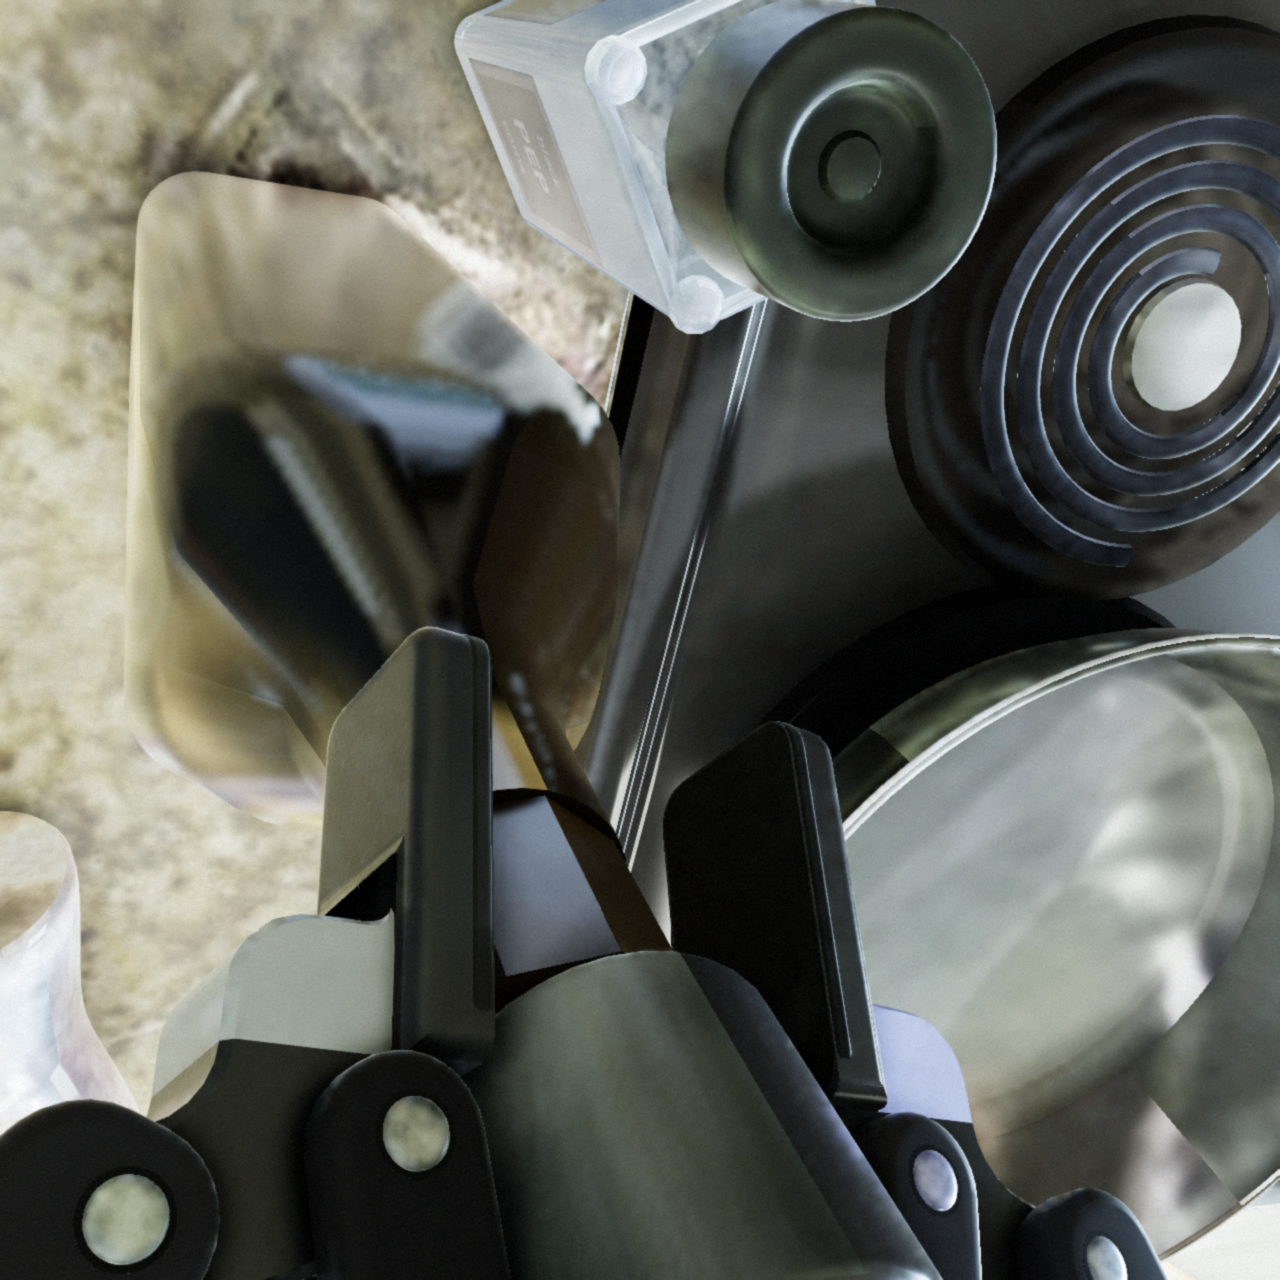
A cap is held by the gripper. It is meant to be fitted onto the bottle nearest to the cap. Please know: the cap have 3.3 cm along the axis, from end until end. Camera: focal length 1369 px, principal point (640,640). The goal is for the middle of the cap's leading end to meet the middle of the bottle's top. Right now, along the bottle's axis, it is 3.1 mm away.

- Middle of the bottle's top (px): (568,1072)
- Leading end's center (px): (603,1087)
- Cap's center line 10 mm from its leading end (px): (645,1179)
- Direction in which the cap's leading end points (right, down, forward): [-0.35, -0.45, 0.82]
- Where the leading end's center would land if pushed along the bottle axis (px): (592,1062)
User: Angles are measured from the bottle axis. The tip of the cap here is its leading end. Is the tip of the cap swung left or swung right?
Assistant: It's swung left.
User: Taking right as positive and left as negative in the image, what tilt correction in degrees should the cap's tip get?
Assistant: 2°
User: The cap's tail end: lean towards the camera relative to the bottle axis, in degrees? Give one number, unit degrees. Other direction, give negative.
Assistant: -3
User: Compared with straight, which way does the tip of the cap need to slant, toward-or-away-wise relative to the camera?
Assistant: Away from the camera
